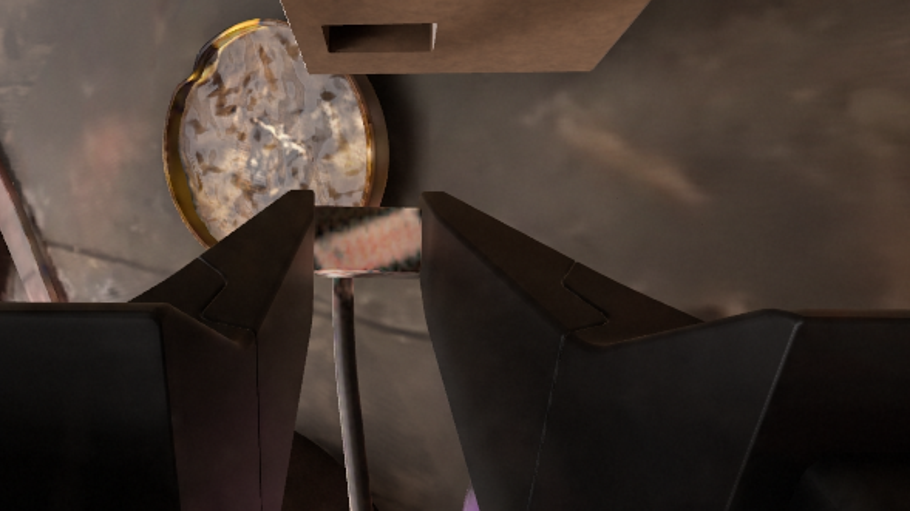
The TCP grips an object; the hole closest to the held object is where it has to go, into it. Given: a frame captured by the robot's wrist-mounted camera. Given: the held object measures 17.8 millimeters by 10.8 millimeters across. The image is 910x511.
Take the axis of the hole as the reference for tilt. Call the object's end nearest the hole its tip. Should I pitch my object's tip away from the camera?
No.
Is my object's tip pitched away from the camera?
Yes.
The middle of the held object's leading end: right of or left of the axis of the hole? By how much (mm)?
left, 2 mm
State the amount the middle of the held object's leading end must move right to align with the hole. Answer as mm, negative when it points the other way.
+2
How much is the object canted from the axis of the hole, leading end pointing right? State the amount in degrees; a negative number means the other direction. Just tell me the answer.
+1
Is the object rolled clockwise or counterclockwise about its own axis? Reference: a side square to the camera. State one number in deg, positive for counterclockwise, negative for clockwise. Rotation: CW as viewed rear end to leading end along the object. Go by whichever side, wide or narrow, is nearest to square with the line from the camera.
+3
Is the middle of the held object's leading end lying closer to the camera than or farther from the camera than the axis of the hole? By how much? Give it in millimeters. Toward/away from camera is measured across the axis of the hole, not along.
farther, 2 mm
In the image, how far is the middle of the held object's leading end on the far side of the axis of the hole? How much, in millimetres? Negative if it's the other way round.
+2
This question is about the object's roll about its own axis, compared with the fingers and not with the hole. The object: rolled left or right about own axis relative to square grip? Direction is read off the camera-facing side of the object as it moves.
left
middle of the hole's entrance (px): [379, 39]
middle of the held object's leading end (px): [366, 212]
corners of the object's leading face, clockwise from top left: [309, 204], [421, 207], [419, 220], [317, 218]
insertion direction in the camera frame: [0.02, -0.98, 0.19]
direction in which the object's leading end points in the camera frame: [0.04, -0.97, 0.26]
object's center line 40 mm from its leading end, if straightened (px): [363, 468]
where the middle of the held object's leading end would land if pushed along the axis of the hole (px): [368, 44]
